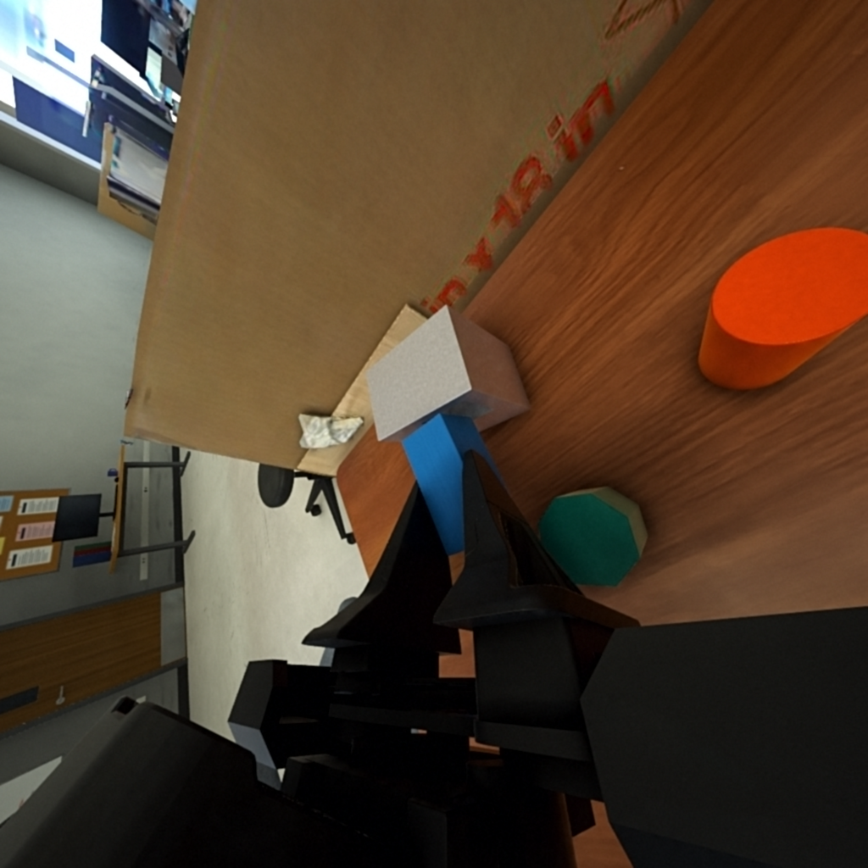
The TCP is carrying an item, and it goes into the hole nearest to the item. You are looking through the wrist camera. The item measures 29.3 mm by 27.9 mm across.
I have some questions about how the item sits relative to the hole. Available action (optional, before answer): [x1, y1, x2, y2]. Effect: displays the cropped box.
[310, 310, 550, 550]
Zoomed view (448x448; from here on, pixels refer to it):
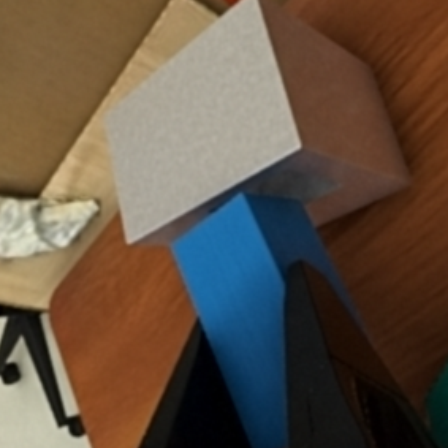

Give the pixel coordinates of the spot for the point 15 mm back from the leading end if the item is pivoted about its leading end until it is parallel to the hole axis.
(249, 270)

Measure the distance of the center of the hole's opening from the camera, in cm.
15.7 cm

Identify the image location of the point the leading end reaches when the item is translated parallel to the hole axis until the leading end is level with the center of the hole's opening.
(232, 204)

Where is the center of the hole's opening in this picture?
(277, 198)

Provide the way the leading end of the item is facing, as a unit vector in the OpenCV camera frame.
[-0.39, -0.87, 0.30]

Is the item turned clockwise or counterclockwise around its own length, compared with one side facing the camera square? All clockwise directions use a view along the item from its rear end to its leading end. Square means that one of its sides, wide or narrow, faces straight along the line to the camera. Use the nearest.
counterclockwise

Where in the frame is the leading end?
(236, 220)

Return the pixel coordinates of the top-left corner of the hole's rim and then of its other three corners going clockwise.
(206, 212), (286, 168), (345, 185), (270, 221)

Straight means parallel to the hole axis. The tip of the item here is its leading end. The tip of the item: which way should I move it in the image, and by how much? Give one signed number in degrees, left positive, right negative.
-9.7°

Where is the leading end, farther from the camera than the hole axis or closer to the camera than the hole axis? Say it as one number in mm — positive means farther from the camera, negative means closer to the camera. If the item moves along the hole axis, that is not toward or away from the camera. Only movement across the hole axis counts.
-5.6

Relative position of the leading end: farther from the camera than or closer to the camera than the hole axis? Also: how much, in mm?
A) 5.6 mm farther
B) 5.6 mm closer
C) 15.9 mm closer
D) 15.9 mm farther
B

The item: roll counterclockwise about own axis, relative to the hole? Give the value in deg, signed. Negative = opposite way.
-1.9

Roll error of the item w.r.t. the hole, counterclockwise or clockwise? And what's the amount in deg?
1.9 deg clockwise
